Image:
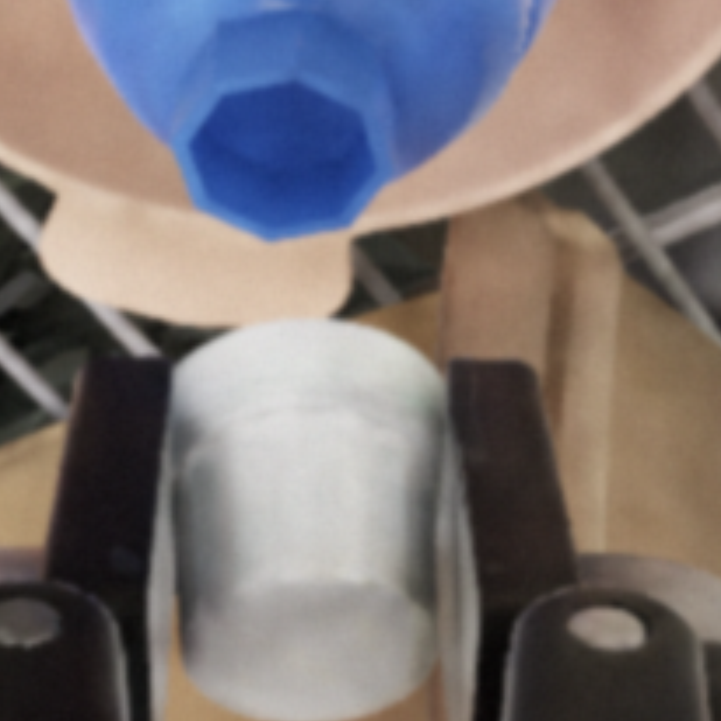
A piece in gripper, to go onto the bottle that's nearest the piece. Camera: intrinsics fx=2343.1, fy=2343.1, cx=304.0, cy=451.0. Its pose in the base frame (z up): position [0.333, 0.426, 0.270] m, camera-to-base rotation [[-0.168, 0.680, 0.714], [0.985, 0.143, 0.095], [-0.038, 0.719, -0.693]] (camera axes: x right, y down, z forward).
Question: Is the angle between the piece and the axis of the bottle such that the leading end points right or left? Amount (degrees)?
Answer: left, 4 degrees

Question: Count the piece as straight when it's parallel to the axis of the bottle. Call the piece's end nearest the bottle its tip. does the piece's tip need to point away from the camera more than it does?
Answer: yes

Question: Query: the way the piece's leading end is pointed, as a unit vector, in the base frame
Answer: [-0.07, -0.09, -0.99]

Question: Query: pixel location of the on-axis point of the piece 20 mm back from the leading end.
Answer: (309, 622)

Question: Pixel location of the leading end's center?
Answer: (300, 417)

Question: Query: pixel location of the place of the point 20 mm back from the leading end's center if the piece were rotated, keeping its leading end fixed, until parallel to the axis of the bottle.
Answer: (289, 608)

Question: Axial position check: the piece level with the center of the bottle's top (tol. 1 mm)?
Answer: no

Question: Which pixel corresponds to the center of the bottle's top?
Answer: (283, 156)

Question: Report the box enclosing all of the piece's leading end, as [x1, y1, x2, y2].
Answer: [149, 315, 451, 510]

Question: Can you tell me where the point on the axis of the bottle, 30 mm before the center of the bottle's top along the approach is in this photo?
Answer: (266, 398)

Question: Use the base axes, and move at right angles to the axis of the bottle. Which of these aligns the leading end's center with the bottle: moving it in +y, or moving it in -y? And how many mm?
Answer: -y, 3.3 mm

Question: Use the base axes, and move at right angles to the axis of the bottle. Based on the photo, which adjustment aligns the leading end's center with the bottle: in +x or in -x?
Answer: -x

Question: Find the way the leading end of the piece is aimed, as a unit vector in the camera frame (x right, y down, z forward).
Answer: [-0.04, -0.78, 0.63]

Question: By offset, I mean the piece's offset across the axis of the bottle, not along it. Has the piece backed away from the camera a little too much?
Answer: Yes

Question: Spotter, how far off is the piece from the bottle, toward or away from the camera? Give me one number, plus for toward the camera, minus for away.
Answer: -4.2 mm

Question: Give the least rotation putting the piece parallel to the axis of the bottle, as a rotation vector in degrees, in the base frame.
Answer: [5, -4, 0]

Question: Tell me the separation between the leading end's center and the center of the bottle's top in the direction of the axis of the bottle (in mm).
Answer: 27.8 mm

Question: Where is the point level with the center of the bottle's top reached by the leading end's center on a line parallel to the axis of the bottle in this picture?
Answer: (312, 196)
